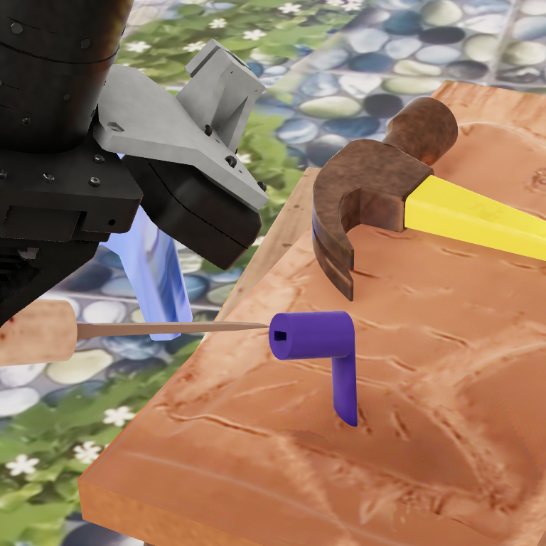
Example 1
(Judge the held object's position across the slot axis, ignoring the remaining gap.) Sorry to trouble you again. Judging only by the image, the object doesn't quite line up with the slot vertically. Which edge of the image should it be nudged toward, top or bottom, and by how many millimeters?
Bottom, 5 mm
